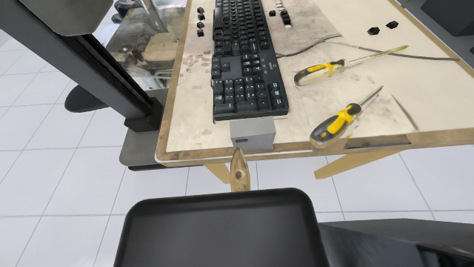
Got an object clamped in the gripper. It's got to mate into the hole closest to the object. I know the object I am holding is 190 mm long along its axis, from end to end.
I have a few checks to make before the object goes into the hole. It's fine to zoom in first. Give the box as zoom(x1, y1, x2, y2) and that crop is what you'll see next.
zoom(190, 120, 290, 220)
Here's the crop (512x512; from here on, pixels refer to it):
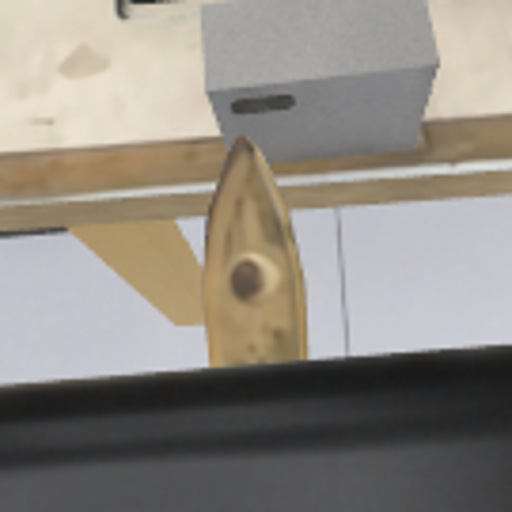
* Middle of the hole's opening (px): (262, 104)
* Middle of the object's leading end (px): (242, 137)
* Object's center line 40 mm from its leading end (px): (256, 313)
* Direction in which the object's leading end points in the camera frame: [-0.07, -0.92, 0.38]
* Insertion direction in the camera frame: [-0.08, -0.89, 0.45]
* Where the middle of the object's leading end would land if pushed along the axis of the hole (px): (239, 92)
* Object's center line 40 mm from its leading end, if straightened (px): (257, 312)

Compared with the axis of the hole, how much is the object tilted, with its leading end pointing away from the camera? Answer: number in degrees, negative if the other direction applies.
-4

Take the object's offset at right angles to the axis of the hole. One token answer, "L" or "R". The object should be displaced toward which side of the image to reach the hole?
R

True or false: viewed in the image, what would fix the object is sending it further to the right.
True

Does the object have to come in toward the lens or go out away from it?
out
